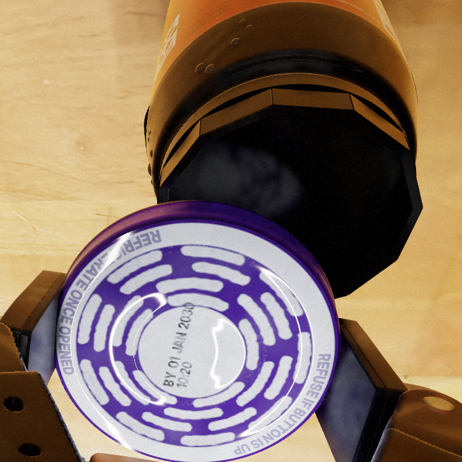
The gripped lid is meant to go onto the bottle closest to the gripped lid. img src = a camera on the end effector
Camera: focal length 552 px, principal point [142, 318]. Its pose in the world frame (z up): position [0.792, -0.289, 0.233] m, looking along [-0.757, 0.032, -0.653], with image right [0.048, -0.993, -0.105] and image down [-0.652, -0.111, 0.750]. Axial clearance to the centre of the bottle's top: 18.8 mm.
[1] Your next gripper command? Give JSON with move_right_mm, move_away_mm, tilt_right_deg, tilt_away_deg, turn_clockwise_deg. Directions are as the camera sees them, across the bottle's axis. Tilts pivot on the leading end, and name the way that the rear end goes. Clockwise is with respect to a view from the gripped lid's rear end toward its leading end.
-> {"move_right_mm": 21.3, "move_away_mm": -17.6, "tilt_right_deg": -2, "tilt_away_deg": 21, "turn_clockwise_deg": 0}
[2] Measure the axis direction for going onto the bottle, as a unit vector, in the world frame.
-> [0.00, 0.00, -1.00]
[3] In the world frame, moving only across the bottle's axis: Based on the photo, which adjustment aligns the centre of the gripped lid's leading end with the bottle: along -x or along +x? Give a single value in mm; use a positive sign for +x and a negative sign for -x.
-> +21.2
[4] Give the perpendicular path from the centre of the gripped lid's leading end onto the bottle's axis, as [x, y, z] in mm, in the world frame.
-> [21.2, -17.7, 0.0]
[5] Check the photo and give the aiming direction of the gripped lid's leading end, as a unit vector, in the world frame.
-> [-0.36, -0.03, -0.93]
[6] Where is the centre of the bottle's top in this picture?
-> [282, 225]
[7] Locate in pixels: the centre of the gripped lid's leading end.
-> [192, 336]
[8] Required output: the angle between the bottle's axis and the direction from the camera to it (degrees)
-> 40°
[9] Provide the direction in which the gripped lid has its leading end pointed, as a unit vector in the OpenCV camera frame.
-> [0.11, -0.46, 0.88]
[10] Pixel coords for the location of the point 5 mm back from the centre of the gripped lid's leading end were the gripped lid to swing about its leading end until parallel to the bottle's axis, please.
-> [191, 352]
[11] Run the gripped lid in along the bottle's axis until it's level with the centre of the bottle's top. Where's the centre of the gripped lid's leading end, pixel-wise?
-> [195, 280]
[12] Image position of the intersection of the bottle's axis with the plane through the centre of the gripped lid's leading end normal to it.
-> [288, 282]
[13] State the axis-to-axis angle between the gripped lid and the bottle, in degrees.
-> 21°
